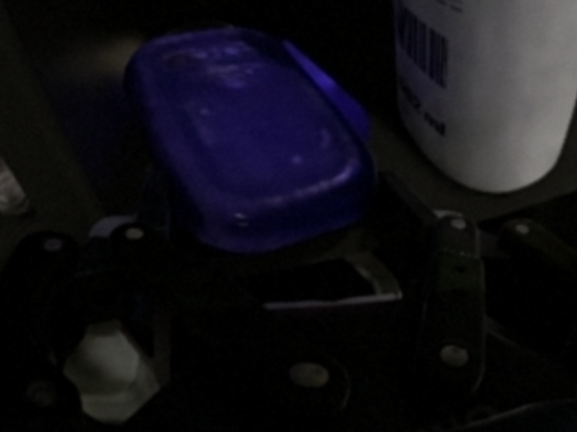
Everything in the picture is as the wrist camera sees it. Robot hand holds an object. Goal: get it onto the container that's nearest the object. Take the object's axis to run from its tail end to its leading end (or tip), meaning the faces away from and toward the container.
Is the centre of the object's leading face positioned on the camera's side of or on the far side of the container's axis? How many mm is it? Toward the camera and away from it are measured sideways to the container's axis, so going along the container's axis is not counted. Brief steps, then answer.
Leading end at (239, 123), container at (250, 100)
Gap along the axis ≈ 14.5 mm
Pushed straight on, it lands at (246, 151)
Its miss has a component of 49.1 px towards the camera
Scale that way ≈ 1.54 px/mm
Offset = 49.1 / 1.54 = 31.9 mm
Answer: 31.9 mm to the camera's side
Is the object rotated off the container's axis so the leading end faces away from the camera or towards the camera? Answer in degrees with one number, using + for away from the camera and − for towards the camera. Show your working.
Leading end at (239, 123)
10 mm back along its center line: (242, 102)
If it were straight, that would be at (234, 102)
The difference has a component of 1.0 px towards the camera
At about 1.68 px/mm, that's 1.0 / 1.68 = 0.6 mm
Its tail end leans asin(0.6 / 10) = 3° that way, so its leading end points away from the camera
Answer: 3
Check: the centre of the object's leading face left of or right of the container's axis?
Left
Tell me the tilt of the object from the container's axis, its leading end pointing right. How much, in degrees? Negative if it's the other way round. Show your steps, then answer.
Leading end at (239, 123)
10 mm back along its center line: (242, 102)
If it were straight, that would be at (234, 102)
The difference has a component of 7.6 px right
At about 2.82 px/mm, that's 7.6 / 2.82 = 2.7 mm
Its tail end leans asin(2.7 / 10) = 16° that way, so its leading end points left
Answer: -16
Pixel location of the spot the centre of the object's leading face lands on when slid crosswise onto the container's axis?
(244, 73)
